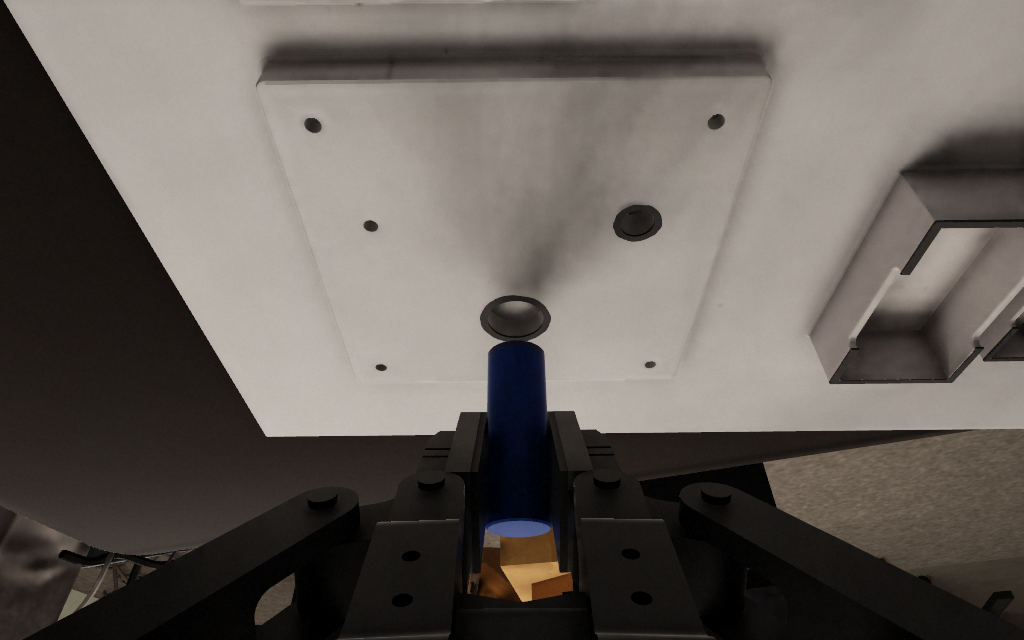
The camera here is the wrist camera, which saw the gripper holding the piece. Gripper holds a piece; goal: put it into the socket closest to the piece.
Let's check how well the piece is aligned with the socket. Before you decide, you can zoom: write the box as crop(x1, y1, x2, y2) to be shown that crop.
crop(310, 250, 670, 610)
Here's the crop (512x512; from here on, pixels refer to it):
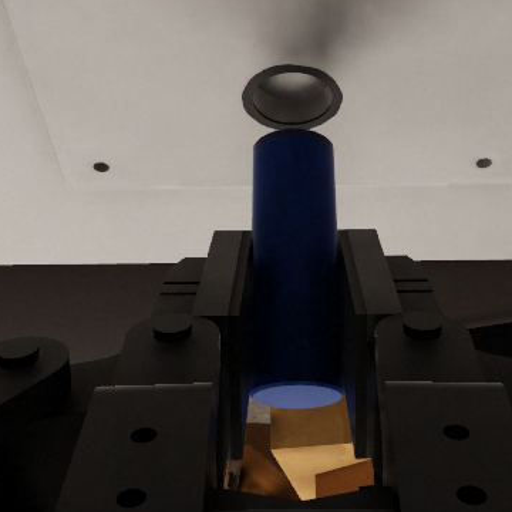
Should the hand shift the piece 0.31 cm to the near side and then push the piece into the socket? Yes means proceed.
No. That move goes the wrong way. Tilt the piece's back end 8 degrees to the near side, pivoting on its leading end. Move the piece 0.31 cm to the far side. Then slide it straight in.
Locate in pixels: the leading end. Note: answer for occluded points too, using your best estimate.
(293, 147)
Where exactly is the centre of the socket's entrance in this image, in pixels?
(292, 99)
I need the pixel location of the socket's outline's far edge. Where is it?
(292, 125)
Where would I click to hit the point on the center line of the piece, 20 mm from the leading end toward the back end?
(294, 239)
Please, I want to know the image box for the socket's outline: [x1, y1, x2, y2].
[252, 72, 332, 125]
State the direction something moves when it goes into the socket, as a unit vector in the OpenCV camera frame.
[-0.01, -0.75, 0.66]
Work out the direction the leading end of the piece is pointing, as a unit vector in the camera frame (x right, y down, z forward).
[-0.01, -0.83, 0.55]
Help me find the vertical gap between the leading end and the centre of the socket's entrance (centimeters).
1.56
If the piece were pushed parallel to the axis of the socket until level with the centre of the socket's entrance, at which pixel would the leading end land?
(292, 90)
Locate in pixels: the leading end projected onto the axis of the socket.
(293, 157)
